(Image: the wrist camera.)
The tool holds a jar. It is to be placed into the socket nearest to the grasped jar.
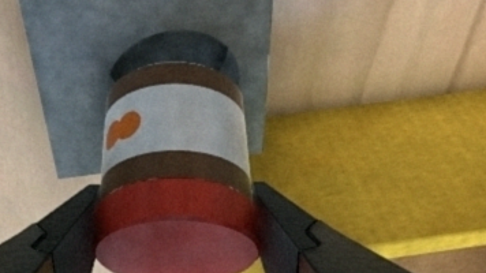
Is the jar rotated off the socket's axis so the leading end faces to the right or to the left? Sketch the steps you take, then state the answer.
Leading end at (174, 100)
50 mm back along its center line: (176, 248)
If it were straight, that would be at (202, 225)
The difference has a component of 31.4 px to the left
At about 3.72 px/mm, that's 31.4 / 3.72 = 8.4 mm
Its rear end leans asin(8.4 / 50) = 10° that way, so its leading end points to the right
Answer: Right
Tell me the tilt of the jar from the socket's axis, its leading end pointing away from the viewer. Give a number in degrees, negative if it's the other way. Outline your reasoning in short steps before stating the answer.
If it were straight, the jar would be seen about 42° from end-on
It's seen about 54° from end-on
Its rear end leans 54 - 42 = 12° away from the viewer, so its leading end points toward the viewer
Answer: -12
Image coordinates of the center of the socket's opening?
(173, 84)
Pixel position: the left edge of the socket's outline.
(108, 99)
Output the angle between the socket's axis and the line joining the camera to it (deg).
41°
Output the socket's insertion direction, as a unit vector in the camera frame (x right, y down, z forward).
[-0.11, -0.59, 0.80]
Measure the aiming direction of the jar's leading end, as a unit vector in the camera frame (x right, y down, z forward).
[0.02, -0.76, 0.65]
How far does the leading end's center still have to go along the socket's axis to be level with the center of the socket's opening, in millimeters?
7.8 mm
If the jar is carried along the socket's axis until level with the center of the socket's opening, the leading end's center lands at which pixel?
(170, 84)
